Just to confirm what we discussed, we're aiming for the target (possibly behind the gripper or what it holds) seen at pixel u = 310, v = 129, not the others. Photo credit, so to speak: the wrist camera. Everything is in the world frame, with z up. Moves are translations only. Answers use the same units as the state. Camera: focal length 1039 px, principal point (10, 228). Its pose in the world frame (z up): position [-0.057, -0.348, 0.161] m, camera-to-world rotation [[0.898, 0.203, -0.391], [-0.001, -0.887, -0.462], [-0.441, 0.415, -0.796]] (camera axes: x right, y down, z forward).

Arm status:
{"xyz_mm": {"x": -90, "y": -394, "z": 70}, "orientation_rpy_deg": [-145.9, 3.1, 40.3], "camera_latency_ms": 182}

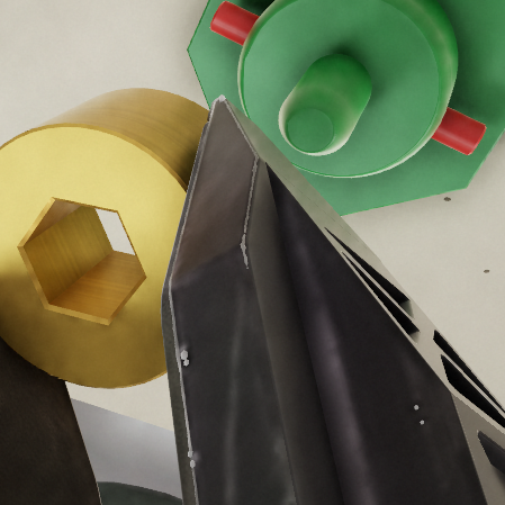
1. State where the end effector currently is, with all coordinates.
{"x": -90, "y": -394, "z": 70}
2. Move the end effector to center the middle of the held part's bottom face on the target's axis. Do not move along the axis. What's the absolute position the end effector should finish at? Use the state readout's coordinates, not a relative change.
{"x": -78, "y": -392, "z": 70}
